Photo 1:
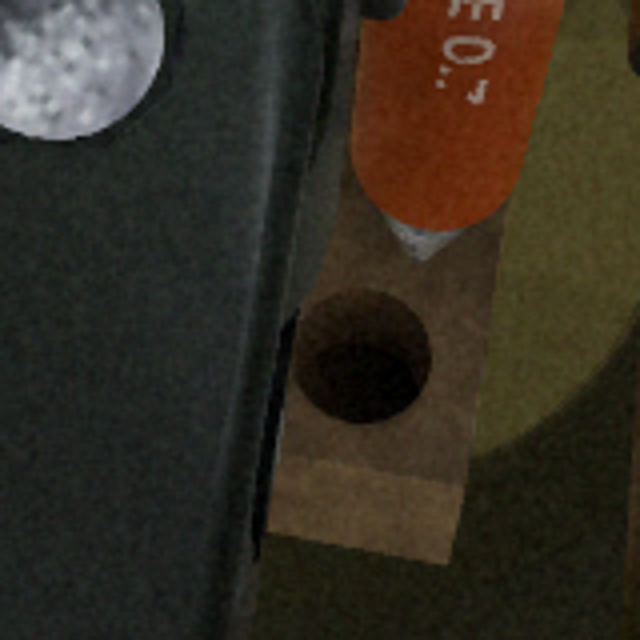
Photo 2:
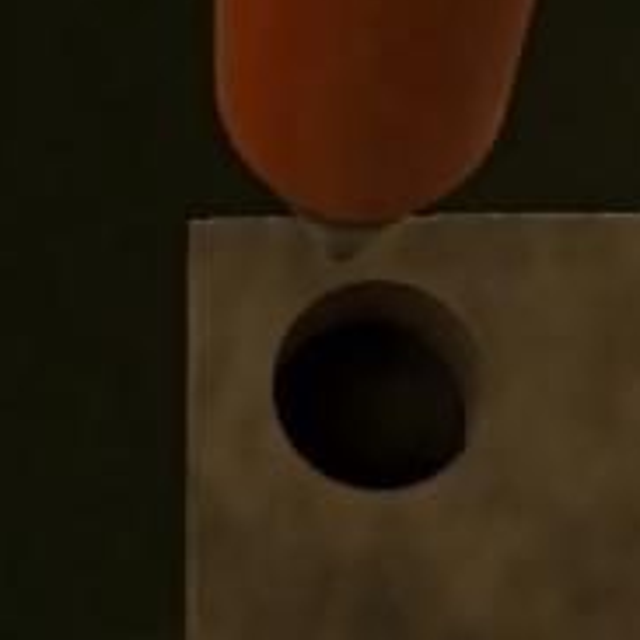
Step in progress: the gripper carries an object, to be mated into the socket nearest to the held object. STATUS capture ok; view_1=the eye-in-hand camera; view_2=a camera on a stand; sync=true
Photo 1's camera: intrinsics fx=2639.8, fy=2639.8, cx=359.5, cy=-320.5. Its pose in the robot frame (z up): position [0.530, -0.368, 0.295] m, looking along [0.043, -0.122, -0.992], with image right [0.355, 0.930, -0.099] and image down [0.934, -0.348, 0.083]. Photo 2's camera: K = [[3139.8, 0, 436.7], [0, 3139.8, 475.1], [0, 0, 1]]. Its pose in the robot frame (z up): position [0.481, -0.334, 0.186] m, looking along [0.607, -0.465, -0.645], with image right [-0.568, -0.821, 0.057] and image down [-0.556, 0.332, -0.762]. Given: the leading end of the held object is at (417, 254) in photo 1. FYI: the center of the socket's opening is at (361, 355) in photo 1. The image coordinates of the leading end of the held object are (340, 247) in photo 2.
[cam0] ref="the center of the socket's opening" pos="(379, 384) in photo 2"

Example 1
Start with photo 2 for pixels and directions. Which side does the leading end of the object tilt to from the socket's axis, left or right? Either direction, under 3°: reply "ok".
ok

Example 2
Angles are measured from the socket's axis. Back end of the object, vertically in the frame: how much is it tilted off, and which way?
5°, up

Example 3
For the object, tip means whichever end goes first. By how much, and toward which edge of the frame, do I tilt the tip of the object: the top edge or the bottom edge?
5° toward the top edge

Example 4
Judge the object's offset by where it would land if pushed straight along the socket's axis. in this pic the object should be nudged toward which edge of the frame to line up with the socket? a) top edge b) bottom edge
b

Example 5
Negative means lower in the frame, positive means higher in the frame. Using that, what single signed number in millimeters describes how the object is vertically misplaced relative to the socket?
+2 mm

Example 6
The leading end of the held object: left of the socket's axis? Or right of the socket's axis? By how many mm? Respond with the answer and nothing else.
Left, 4 mm

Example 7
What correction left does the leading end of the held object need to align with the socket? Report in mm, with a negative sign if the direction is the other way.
-4
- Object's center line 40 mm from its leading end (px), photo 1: (453, 50)
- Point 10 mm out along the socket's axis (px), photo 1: (367, 309)
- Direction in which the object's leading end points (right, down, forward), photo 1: [-0.04, 0.51, 0.86]
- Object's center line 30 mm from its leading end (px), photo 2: (370, 15)
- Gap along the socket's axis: 27 mm
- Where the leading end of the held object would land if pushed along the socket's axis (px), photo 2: (317, 350)
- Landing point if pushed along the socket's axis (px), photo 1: (397, 385)
